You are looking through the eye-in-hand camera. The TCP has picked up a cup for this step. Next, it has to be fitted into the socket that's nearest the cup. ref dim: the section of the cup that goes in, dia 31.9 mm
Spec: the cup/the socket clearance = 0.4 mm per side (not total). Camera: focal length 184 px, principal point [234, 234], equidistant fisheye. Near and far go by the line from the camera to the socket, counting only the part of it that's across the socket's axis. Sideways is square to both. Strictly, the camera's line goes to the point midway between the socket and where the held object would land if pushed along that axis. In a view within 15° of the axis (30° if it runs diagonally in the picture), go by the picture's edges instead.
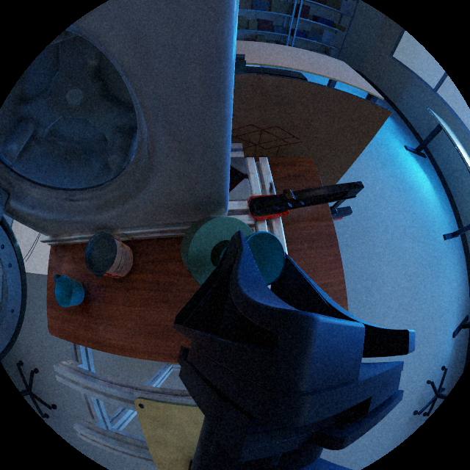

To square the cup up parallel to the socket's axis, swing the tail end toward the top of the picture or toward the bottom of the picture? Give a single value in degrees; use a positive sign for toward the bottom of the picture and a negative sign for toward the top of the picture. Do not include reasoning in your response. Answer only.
12

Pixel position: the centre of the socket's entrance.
[225, 255]

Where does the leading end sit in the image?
[231, 258]

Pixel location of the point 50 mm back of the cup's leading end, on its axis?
[261, 258]

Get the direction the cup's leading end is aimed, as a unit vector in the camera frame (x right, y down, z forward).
[-0.45, 0.11, 0.88]

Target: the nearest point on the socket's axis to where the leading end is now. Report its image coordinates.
[231, 258]

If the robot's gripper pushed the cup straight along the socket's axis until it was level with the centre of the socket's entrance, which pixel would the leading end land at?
[226, 256]

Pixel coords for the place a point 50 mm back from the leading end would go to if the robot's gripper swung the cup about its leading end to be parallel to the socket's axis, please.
[259, 273]
